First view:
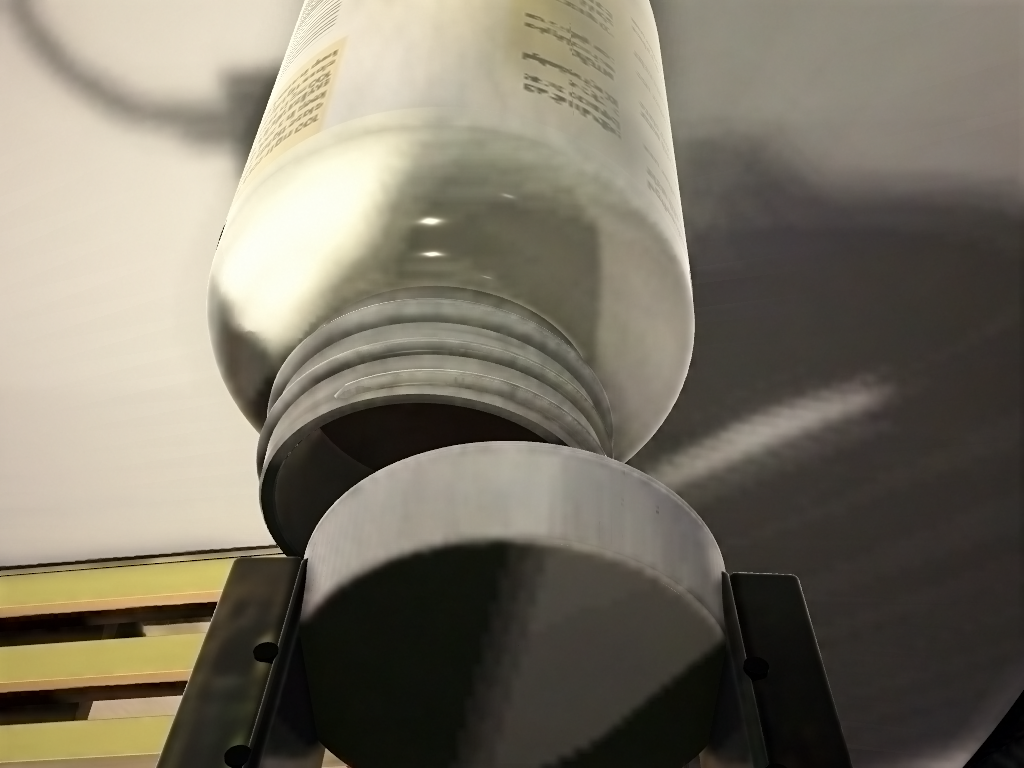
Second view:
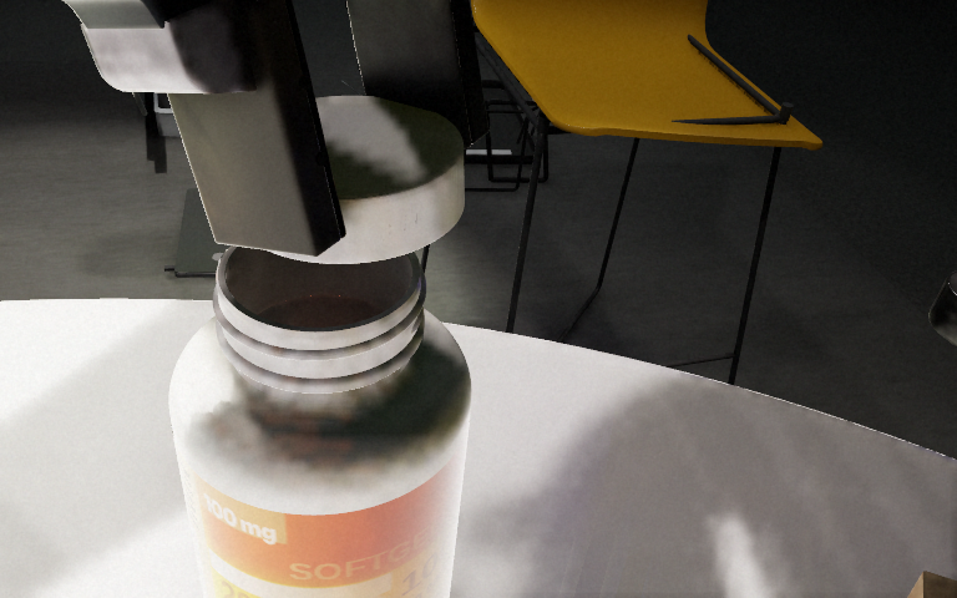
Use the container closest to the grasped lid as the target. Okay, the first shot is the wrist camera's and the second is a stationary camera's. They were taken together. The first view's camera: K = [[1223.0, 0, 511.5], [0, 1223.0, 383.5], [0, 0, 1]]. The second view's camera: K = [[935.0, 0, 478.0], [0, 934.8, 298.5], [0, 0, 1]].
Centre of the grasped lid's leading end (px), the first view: [513, 594]
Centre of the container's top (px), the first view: [431, 515]
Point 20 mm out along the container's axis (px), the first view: [413, 688]
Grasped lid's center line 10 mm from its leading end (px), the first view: [510, 681]
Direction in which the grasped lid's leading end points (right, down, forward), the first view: [0.03, -0.64, 0.77]
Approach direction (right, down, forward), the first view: [0.03, -0.69, 0.72]
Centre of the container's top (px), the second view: [319, 268]
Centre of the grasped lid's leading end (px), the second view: [349, 201]
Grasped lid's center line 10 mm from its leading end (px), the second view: [345, 148]
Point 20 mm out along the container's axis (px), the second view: [316, 166]
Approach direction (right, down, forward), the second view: [-0.08, 0.79, 0.61]
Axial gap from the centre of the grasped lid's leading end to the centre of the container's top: 9.3 mm
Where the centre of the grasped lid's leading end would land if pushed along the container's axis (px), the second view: [349, 246]
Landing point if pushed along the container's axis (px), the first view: [516, 518]
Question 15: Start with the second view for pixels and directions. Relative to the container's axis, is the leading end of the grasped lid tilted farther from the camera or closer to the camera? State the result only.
Closer
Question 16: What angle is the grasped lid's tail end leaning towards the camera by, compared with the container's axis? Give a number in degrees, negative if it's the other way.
-3
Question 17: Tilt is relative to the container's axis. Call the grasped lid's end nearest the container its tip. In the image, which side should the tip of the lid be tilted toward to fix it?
Left
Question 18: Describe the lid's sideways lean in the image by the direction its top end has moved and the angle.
Left, 3°
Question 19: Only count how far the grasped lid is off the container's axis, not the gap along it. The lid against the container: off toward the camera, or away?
away
